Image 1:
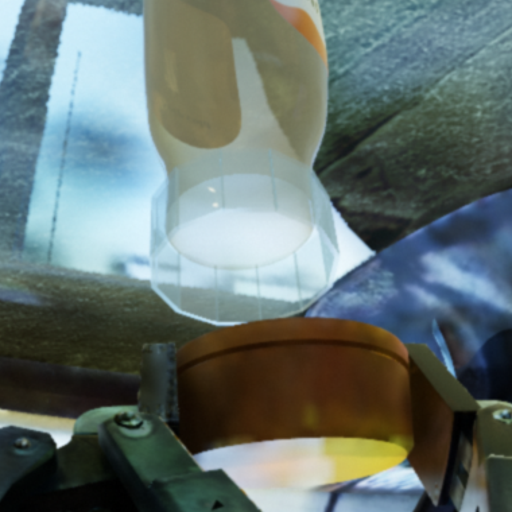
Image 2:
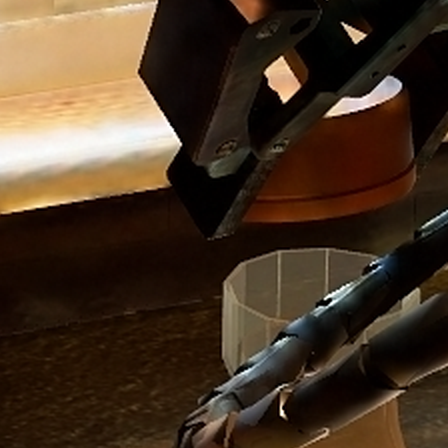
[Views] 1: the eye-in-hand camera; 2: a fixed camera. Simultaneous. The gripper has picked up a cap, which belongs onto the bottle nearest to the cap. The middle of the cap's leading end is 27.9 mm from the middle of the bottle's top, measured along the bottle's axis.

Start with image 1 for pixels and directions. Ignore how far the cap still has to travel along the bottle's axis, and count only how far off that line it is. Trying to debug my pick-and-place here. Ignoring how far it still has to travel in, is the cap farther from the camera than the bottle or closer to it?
Closer
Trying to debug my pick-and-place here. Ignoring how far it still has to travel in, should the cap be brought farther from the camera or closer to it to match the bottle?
Farther
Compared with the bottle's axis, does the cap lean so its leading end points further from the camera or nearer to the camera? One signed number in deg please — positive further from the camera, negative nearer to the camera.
-10
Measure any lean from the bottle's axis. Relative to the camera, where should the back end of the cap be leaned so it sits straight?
Toward the camera
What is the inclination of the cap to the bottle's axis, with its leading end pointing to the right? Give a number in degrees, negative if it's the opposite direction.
2
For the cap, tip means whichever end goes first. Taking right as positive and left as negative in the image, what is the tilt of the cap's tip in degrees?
2°
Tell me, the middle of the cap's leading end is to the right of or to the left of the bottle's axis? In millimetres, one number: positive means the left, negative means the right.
-8.4
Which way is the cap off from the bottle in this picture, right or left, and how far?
Right, 8.4 mm
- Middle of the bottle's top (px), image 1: (244, 272)
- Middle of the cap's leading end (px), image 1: (287, 364)
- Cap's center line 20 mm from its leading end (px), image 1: (292, 450)
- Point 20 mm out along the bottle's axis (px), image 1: (249, 340)
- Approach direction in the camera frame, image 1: [-0.01, -0.80, 0.61]
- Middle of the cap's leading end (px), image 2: (305, 191)
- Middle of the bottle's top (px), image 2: (322, 286)
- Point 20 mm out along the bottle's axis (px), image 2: (324, 211)
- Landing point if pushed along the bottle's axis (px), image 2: (302, 298)
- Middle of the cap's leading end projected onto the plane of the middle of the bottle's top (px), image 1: (277, 267)
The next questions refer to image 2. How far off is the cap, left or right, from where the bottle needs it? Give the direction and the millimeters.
4.7 mm left
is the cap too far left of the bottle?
yes
